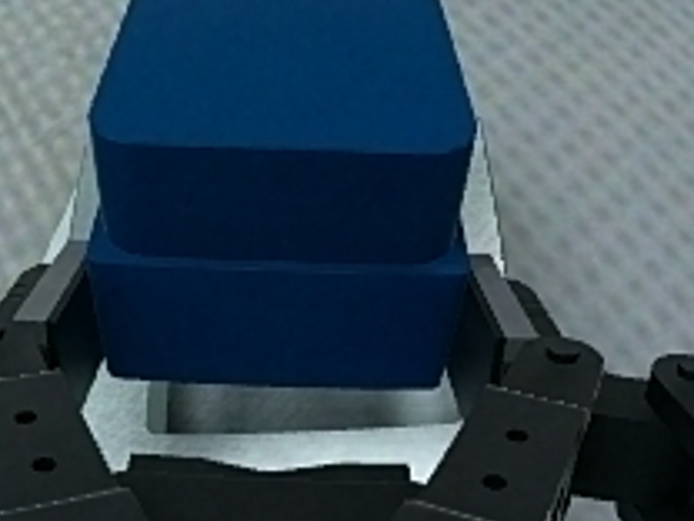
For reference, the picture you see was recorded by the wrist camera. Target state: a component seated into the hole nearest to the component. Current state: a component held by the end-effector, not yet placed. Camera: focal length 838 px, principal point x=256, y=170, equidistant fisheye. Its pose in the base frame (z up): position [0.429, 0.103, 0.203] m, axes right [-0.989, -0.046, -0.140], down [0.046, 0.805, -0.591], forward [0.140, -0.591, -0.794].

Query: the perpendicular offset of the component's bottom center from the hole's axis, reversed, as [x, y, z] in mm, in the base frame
[-3.8, -1.7, 0.0]
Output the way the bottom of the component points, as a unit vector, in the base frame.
[0.13, 0.26, -0.96]
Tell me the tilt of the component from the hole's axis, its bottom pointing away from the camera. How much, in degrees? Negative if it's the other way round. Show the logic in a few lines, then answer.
Bottom at x=278, y=266
50 mm back along its center line: x=284, y=64
If it were straight, that would be at x=241, y=115
The difference has a component of 49.3 px further from the camera
At about 4.31 px/mm, that's 49.3 / 4.31 = 11.4 mm
Its upper end leans asin(11.4 / 50) = 13° that way, so its bottom points nearer to the camera
Final answer: -13
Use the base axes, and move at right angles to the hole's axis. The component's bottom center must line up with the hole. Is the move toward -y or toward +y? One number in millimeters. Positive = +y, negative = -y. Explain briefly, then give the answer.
Move to the right ≈ 4.0 mm, along [-0.98, -0.21, 0.00]
Move further from the camera ≈ 0.9 mm, along [0.21, -0.98, 0.00]
y: 4.0 × -0.21 + 0.9 × -0.98 = -1.7 mm
Final answer: -1.7
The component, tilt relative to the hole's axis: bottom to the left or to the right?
left
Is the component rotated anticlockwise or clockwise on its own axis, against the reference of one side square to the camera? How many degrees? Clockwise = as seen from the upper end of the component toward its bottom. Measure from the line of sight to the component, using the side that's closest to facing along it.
0 degrees
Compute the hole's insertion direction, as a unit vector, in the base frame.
[0.00, 0.00, -1.00]
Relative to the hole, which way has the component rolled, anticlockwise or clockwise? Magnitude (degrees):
0 degrees
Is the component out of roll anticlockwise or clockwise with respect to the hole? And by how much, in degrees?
0 degrees
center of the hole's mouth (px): x=302, y=289
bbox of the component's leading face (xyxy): [104, 168, 442, 390]
